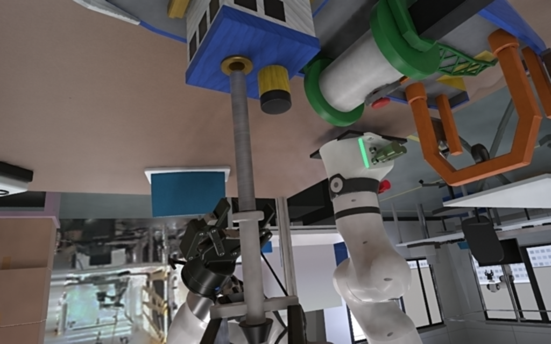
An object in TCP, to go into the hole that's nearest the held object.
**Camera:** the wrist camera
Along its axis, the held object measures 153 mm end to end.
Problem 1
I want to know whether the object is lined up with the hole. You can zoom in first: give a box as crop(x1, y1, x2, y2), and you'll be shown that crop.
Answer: crop(180, 30, 280, 130)
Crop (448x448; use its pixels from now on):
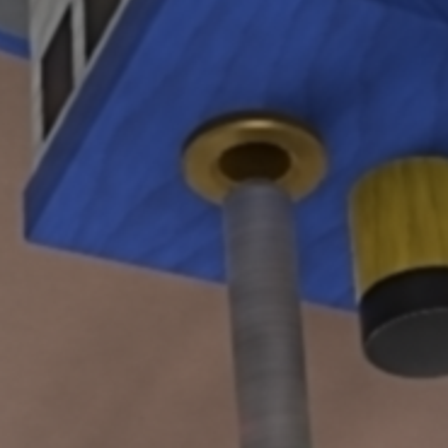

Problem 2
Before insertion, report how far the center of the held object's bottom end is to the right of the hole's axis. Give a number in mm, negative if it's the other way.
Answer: -0.1

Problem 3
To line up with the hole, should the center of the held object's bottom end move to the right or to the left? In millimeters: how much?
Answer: 0.1 mm right

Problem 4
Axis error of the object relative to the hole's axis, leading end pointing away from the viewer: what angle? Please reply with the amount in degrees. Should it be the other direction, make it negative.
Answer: -8

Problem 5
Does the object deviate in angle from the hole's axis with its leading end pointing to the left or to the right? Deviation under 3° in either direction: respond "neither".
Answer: neither

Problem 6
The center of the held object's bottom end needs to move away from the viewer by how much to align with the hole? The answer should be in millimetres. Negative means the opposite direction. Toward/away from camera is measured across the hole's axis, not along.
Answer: 3.1

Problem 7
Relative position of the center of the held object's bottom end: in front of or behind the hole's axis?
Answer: In front
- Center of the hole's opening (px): [255, 170]
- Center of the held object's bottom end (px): [255, 187]
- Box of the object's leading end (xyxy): [223, 171, 288, 202]
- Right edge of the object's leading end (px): [288, 185]
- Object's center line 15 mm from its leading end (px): [265, 310]
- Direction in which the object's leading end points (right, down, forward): [-0.09, -0.98, 0.18]
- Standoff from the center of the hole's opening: 4.5 mm
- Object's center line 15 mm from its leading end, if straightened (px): [264, 302]
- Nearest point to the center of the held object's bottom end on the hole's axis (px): [257, 202]
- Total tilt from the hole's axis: 8°
